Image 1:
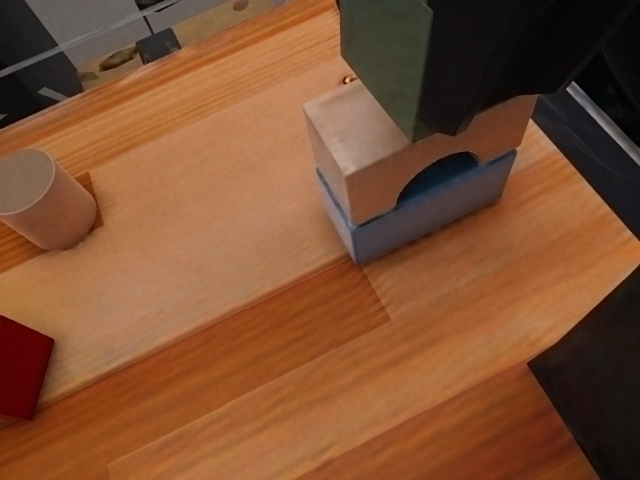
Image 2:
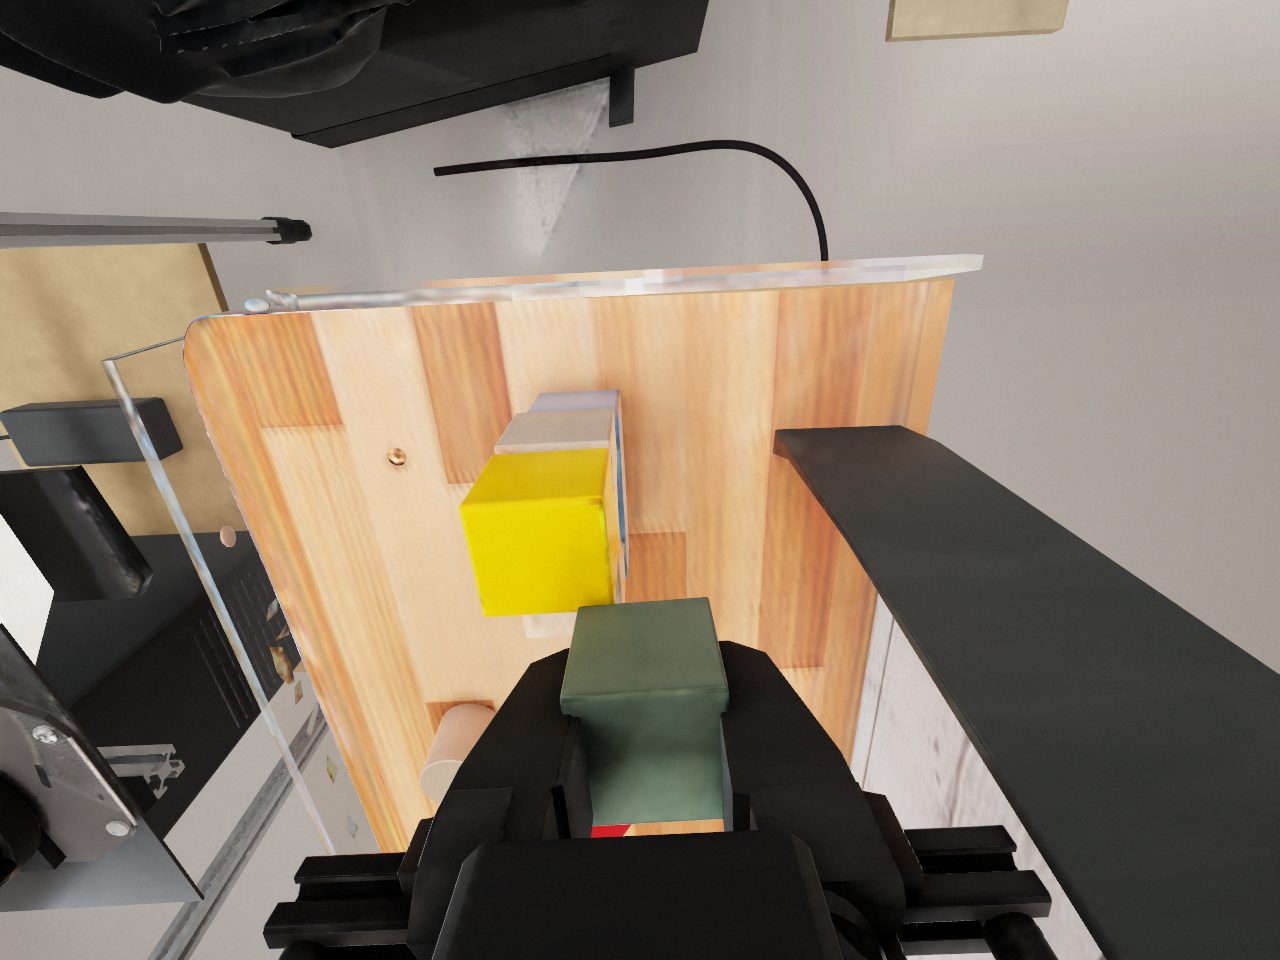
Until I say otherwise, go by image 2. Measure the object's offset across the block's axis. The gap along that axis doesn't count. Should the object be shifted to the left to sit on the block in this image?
Yes

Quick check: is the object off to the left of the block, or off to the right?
It's off to the right.

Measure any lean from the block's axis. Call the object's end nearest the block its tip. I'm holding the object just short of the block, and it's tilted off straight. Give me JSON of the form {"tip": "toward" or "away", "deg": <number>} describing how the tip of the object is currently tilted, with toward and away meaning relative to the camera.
{"tip": "away", "deg": 5}

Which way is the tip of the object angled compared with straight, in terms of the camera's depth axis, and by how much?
Away from the camera, 5°

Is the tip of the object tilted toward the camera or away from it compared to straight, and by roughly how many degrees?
Away from the camera, 5°

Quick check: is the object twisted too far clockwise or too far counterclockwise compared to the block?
counterclockwise

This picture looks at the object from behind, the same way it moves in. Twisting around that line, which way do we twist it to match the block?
Clockwise.

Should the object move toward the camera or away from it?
away

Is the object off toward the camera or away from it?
toward

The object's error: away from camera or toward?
Toward the camera.
